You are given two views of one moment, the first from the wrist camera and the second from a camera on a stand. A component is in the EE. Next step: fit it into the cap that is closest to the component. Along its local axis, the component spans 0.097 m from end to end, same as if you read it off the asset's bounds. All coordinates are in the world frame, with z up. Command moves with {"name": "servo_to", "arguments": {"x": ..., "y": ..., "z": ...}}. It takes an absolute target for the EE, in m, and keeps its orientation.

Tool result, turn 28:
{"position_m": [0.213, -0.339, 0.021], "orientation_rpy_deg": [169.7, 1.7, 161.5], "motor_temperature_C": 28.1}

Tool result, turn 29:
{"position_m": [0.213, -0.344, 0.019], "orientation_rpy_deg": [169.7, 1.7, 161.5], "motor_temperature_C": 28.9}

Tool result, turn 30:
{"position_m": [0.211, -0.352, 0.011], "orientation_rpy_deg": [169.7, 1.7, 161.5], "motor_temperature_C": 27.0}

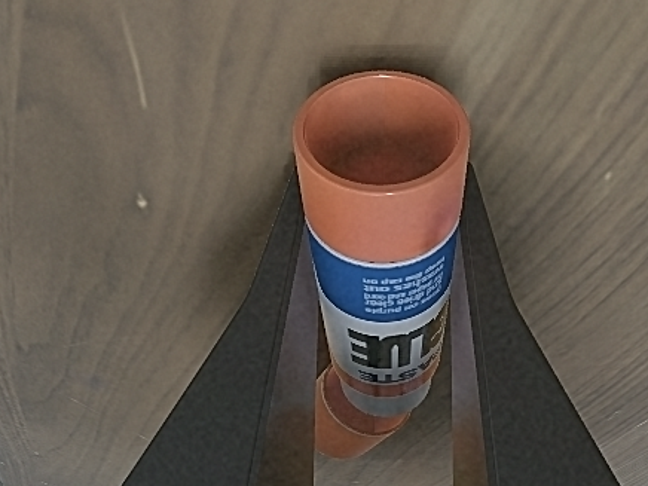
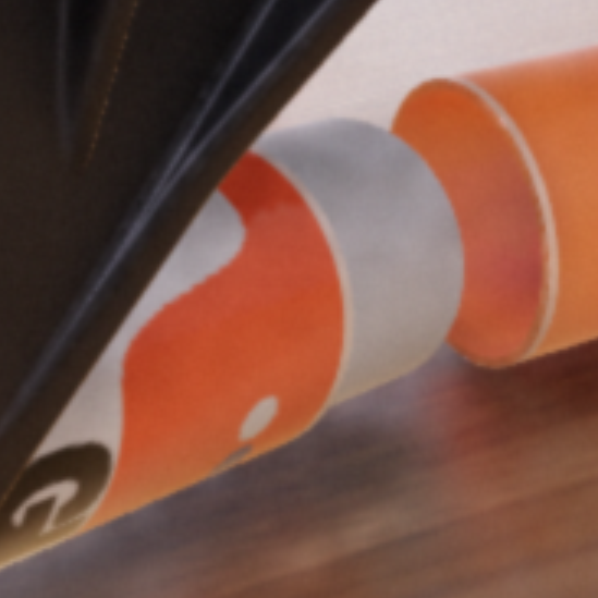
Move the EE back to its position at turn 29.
{"name": "servo_to", "arguments": {"x": 0.213, "y": -0.344, "z": 0.019}}
